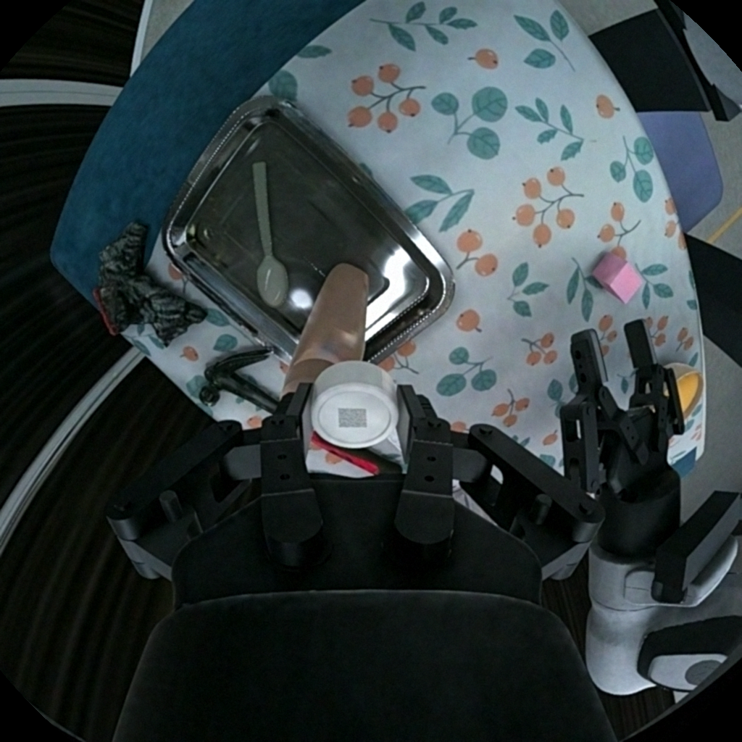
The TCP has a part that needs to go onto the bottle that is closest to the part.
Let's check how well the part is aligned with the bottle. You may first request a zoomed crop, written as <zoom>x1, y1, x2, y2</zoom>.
<zoom>210, 270, 480, 540</zoom>
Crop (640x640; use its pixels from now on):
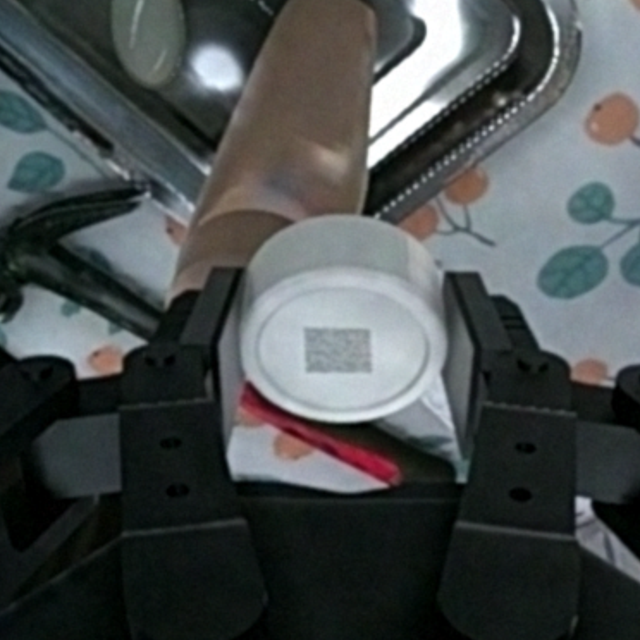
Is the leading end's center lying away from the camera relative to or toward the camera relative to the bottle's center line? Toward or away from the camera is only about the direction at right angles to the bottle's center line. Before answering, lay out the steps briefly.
Leading end at (342, 295), bottle at (244, 322)
Gap along the axis ≈ 3.6 mm
Pushed straight on, it lands at (343, 285)
Its miss has a component of 53.0 px toward the camera
Scale that way ≈ 3.52 px/mm
Offset = 53.0 / 3.52 = 15.1 mm
So: toward
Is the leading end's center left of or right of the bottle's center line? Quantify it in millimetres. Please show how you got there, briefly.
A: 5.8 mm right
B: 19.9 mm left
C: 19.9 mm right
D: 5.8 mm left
Leading end at (342, 295), bottle at (244, 322)
Gap along the axis ≈ 3.6 mm
Pushed straight on, it lands at (343, 285)
Its miss has a component of 91.3 px right
Scale that way ≈ 4.58 px/mm
Offset = 91.3 / 4.58 = 19.9 mm
So: C
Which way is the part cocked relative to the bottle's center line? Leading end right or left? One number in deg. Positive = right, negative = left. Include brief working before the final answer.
Leading end at (342, 295)
10 mm back along its center line: (342, 327)
If it were straight, that would be at (339, 326)
The difference has a component of 2.7 px right
At about 5.01 px/mm, that's 2.7 / 5.01 = 0.5 mm
Its tail end leans asin(0.5 / 10) = 3° that way, so its leading end points left
So: -3
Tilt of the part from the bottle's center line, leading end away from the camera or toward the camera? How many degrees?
toward, 1 deg
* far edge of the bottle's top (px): (238, 379)
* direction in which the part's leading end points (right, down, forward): [-0.04, -0.58, 0.81]
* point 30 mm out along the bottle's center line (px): (222, 420)
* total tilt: 3 deg
